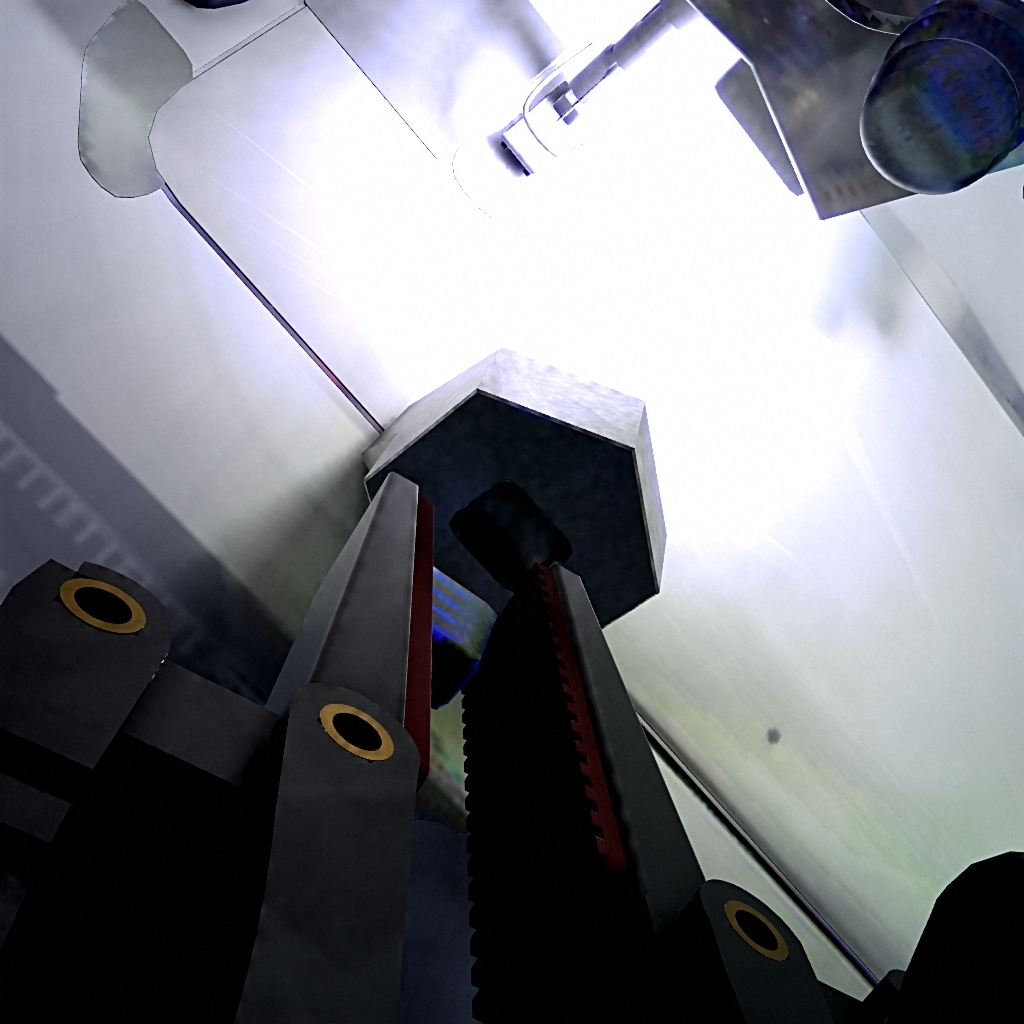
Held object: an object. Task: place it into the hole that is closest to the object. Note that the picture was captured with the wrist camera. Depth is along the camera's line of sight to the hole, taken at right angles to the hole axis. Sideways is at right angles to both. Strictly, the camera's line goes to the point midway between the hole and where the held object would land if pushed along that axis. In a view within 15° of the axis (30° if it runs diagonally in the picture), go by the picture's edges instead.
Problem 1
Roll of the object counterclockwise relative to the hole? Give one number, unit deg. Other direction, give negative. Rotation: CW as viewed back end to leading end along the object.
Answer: 14
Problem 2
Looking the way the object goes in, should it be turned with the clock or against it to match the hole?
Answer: With it
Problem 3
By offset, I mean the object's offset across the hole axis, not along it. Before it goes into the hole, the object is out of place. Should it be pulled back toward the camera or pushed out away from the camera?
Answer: Pushed out
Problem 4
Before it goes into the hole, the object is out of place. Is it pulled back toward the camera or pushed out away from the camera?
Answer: Pulled back
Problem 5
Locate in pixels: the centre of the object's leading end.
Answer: (436, 607)
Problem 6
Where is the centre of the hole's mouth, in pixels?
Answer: (510, 537)
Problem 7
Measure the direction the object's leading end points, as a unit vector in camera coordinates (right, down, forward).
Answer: [0.20, -0.46, 0.86]
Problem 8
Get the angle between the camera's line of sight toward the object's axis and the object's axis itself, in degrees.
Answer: 36°
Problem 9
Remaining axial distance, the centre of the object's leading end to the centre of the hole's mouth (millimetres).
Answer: 44.1 mm
